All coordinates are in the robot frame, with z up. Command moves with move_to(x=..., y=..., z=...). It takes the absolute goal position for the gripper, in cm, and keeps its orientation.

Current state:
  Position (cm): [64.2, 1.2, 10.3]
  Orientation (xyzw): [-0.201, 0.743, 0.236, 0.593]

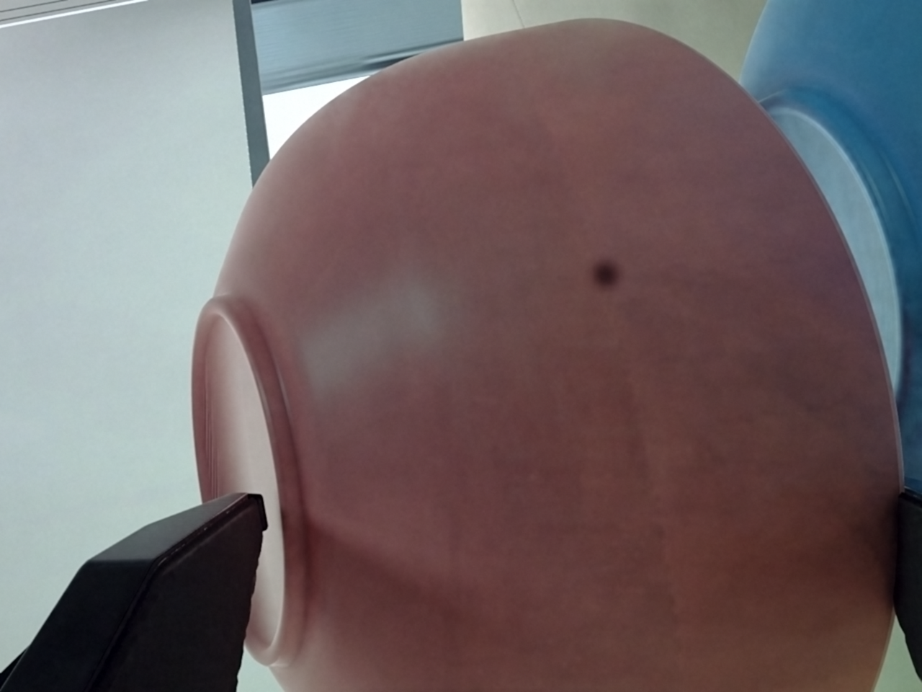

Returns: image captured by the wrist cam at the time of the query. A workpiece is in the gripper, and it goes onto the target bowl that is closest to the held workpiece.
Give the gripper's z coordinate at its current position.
10.3
